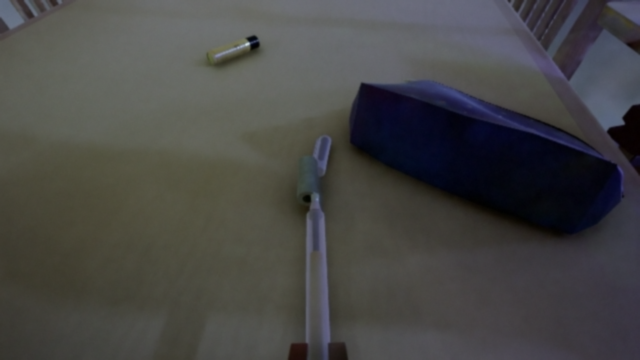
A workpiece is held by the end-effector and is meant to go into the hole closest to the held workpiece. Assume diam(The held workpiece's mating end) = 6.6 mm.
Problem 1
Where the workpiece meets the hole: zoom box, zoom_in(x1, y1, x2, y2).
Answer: zoom_in(240, 140, 360, 260)
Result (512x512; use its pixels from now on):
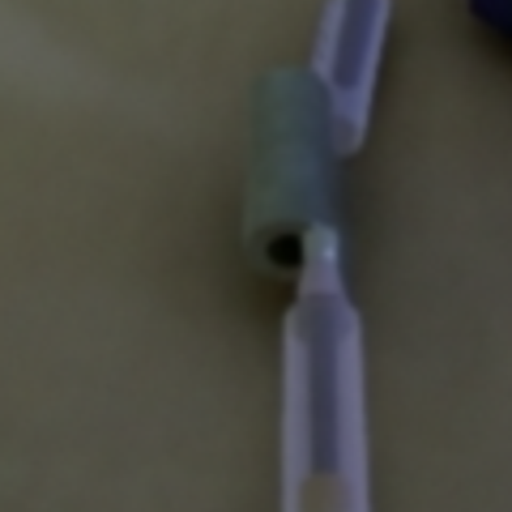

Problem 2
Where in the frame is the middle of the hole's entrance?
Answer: x=289, y=251

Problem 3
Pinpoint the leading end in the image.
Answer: x=319, y=240

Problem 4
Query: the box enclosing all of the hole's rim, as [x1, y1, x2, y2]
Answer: [265, 235, 313, 267]

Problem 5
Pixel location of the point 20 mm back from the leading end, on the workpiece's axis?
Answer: x=322, y=343

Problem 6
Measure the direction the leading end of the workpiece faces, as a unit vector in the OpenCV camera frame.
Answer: [-0.03, -0.66, 0.75]

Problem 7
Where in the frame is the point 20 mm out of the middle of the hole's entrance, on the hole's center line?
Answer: x=289, y=351

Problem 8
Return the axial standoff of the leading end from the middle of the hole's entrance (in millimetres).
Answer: 10.8

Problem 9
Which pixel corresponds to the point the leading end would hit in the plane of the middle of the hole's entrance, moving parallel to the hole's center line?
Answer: x=318, y=187

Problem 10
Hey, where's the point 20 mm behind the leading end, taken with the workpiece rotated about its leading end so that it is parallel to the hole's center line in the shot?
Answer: x=322, y=348

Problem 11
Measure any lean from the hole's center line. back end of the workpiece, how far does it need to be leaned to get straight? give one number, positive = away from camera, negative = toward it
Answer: +3°

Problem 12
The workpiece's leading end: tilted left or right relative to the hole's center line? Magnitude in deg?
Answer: 0°

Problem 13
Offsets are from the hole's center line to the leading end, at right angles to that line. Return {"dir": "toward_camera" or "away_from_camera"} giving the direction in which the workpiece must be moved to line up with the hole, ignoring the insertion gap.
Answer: {"dir": "away_from_camera"}
